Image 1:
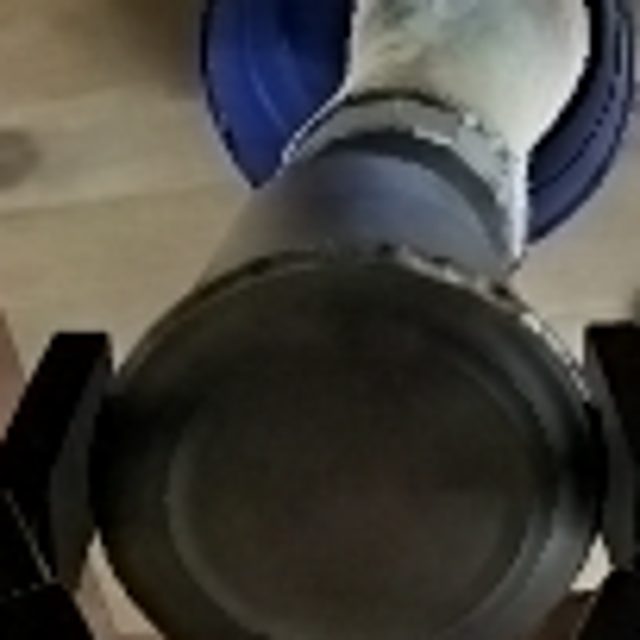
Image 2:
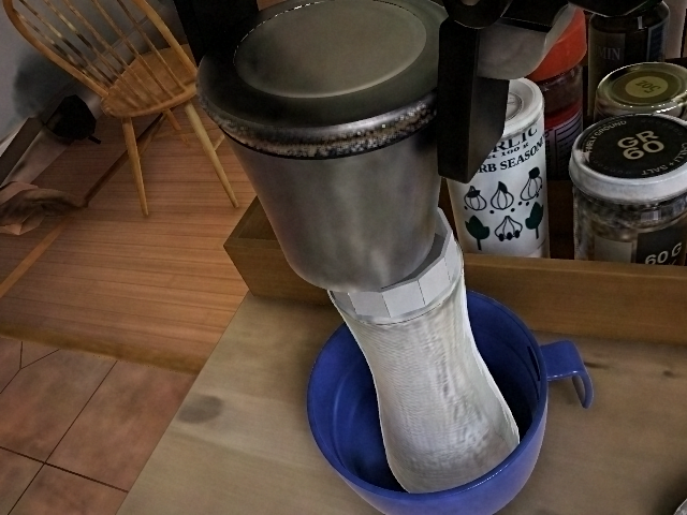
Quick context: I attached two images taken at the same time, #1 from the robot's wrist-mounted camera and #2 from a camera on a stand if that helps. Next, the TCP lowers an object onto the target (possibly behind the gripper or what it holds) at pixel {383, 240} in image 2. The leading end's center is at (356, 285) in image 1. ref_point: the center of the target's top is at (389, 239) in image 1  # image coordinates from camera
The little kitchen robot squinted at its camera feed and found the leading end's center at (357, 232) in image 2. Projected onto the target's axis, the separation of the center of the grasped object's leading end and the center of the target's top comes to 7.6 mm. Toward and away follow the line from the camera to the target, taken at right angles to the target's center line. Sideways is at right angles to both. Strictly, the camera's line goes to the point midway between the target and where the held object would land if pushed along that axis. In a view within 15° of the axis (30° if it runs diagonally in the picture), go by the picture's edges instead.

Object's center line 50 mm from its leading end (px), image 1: (352, 443)
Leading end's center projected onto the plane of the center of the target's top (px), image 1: (364, 266)
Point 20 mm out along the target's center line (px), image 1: (369, 291)

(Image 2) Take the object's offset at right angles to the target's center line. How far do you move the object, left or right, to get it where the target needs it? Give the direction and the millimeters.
7.1 mm right

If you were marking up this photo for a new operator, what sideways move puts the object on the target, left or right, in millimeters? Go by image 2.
Right, 7.1 mm
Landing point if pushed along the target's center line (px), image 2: (363, 249)
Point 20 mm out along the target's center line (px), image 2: (368, 193)

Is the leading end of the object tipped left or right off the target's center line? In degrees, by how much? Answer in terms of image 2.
Left, 8 degrees

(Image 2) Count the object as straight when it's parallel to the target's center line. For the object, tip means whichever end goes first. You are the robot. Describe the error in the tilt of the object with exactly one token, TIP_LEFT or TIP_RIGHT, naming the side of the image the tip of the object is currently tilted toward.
TIP_LEFT

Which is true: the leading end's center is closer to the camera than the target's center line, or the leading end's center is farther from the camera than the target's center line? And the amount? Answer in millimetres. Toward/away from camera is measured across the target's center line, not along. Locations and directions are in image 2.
Closer, 0.7 mm

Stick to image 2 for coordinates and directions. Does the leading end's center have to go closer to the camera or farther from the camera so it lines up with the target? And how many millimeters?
Farther, 0.7 mm
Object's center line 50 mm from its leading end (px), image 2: (336, 93)

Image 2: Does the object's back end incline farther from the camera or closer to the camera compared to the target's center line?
Closer

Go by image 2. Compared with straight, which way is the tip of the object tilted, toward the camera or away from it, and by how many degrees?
Away from the camera, 6°

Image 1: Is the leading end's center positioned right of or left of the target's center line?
Left
